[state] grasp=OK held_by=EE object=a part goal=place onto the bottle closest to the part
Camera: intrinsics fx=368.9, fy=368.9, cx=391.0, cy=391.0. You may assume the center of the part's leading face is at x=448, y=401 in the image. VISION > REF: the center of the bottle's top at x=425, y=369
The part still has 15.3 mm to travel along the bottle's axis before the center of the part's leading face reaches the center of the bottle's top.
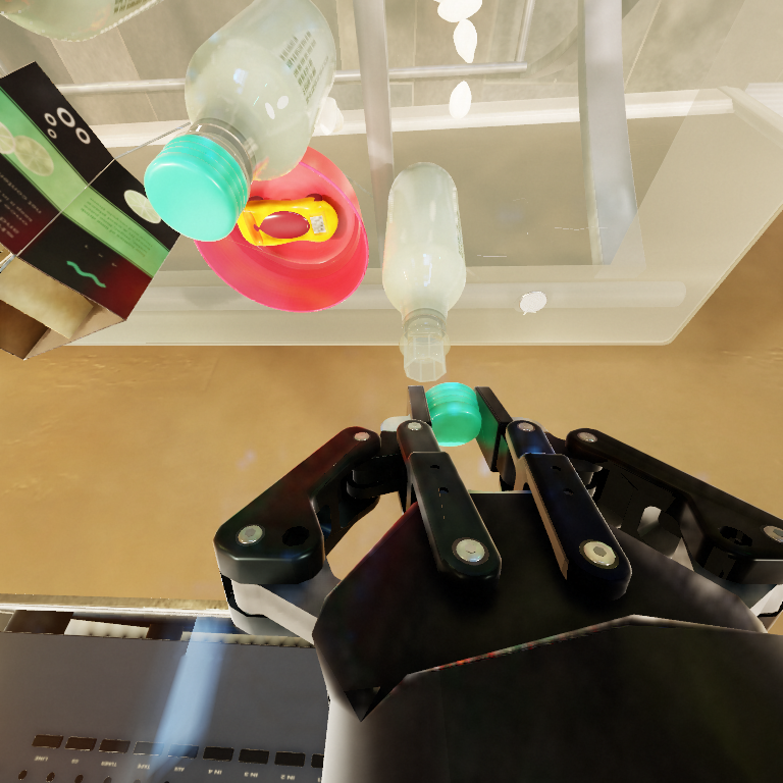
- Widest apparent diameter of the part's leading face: 57 px
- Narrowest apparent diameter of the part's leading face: 38 px
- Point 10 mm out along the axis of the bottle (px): x=425, y=386
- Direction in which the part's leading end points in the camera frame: [-0.02, -0.71, 0.70]
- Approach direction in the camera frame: [0.04, -0.82, 0.57]
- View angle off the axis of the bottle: 52°
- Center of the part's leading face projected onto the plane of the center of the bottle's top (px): x=446, y=375
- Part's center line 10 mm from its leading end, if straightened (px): x=449, y=420
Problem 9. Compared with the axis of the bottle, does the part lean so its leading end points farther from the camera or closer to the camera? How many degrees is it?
9° farther
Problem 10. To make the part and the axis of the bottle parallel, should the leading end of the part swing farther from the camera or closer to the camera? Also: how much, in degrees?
9° closer
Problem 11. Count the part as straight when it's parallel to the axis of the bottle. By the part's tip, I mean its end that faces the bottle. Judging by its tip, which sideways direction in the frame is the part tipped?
Left
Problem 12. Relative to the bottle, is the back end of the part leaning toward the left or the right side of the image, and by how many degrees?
Toward the right side, 5 degrees
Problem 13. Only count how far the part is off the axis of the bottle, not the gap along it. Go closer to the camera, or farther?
Closer.
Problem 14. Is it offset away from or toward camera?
Away
